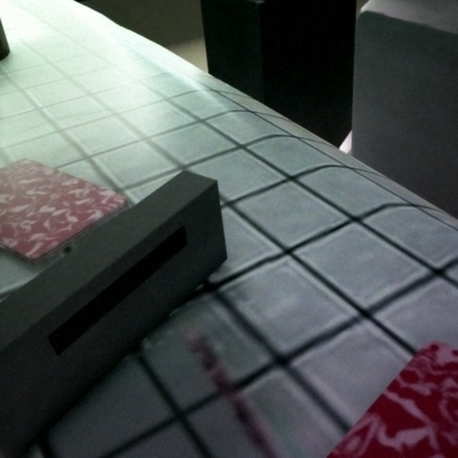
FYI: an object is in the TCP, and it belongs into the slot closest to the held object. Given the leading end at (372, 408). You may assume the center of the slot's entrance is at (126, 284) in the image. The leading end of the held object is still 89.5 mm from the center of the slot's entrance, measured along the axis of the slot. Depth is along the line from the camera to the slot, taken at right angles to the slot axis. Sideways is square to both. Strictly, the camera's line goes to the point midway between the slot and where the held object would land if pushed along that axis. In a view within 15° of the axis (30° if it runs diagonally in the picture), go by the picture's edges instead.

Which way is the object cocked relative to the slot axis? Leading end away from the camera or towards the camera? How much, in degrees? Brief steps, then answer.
If it were straight, the object would be seen about 78° from end-on
It's seen about 71° from end-on
Its tail end leans 78 - 71 = 7° towards the camera, so its leading end points away from the camera
=> away, 7 degrees
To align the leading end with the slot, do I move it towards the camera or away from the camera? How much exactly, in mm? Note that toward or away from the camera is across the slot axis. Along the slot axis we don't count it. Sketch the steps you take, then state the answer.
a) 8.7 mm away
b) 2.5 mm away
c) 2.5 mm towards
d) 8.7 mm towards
Leading end at (372, 408), slot at (126, 284)
Gap along the axis ≈ 89.5 mm
Pushed straight in, it lands at (118, 289)
Its miss has a component of 4.8 px towards the camera
Scale that way ≈ 1.92 px/mm
Offset = 4.8 / 1.92 = 2.5 mm
=> b
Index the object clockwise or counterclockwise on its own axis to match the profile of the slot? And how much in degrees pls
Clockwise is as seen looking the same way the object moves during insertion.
0 degrees
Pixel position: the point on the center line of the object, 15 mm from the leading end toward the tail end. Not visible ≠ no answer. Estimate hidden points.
(427, 443)
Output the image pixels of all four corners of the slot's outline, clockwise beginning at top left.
(47, 336), (184, 224), (187, 244), (55, 357)
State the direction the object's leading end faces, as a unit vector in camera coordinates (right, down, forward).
[-0.72, -0.32, 0.62]
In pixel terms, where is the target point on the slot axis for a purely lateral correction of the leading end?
(378, 400)
